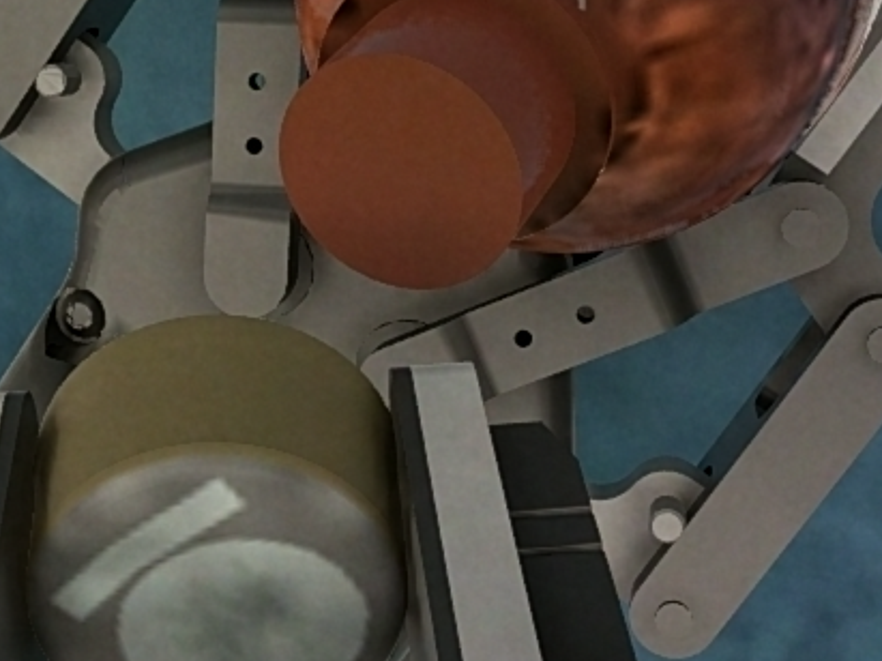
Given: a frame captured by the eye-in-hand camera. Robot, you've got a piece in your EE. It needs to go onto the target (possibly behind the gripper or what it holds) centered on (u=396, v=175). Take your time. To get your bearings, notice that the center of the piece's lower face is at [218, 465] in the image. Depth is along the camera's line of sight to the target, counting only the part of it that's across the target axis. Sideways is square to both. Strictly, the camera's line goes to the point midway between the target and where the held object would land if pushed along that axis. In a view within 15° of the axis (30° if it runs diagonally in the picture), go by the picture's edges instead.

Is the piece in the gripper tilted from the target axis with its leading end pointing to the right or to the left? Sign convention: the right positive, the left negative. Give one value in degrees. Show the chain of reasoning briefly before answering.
Leading end at [218, 465]
10 mm back along its center line: [216, 543]
If it were straight, that would be at [161, 535]
The difference has a component of 47.2 px to the right
At about 12.58 px/mm, that's 47.2 / 12.58 = 3.8 mm
Its rear end leans asin(3.8 / 10) = 22° that way, so its leading end points to the left
=> -22

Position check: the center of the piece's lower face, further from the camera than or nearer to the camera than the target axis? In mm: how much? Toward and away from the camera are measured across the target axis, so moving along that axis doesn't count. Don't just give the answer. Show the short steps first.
Leading end at [218, 465], target at [396, 175]
Gap along the axis ≈ 34.2 mm
Pushed straight on, it lands at [374, 275]
Its miss has a component of 90.8 px further from the camera
Scale that way ≈ 8.3 px/mm
Offset = 90.8 / 8.3 = 10.9 mm
=> 10.9 mm further

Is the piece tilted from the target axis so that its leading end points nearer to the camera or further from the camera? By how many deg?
15 degrees further

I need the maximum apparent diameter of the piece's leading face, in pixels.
364

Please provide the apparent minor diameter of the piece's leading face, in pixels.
290

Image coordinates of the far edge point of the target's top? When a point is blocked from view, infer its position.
[330, 255]

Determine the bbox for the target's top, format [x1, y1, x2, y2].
[278, 52, 524, 290]

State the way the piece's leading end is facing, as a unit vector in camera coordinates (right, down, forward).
[0.02, -0.50, 0.86]

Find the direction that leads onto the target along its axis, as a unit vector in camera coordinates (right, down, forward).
[0.46, -0.46, 0.76]
